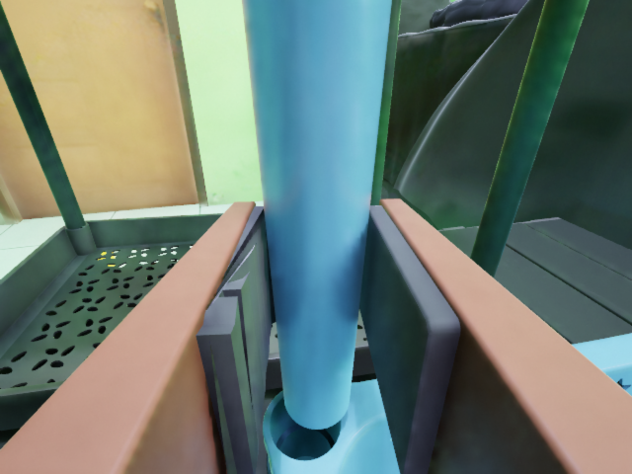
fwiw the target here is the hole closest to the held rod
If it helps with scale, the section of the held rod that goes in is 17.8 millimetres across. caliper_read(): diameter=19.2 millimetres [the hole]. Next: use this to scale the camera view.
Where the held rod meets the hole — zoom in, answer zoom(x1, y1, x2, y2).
zoom(120, 104, 490, 474)
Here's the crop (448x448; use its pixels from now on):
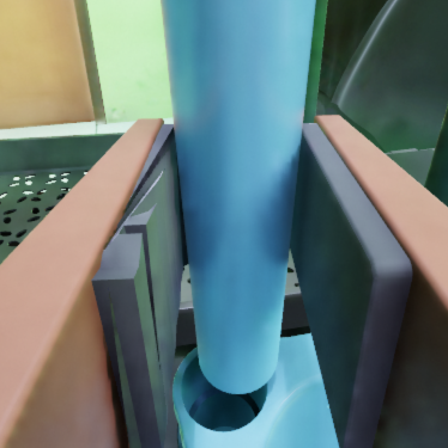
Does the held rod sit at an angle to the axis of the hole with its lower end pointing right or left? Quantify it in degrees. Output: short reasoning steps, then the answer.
Lower end at [238, 357]
50 mm back along its center line: [238, 162]
If it were straight, that would be at [243, 163]
The difference has a component of 5.2 px left
At about 6.2 px/mm, that's 5.2 / 6.2 = 0.8 mm
Its back end leans asin(0.8 / 50) = 1° that way, so its lower end points right
Answer: 1 degree right
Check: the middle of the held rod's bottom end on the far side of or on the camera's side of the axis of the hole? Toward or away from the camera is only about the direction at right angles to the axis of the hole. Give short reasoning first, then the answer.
Lower end at [238, 357], hole at [224, 383]
Gap along the axis ≈ 5.7 mm
Pushed straight in, it lands at [237, 372]
Its miss has a component of 10.7 px away from the camera
Scale that way ≈ 4.3 px/mm
Offset = 10.7 / 4.3 = 2.5 mm
Answer: Far side
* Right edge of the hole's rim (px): [267, 383]
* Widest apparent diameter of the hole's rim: 87 px
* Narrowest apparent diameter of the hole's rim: 84 px
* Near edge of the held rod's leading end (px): [238, 397]
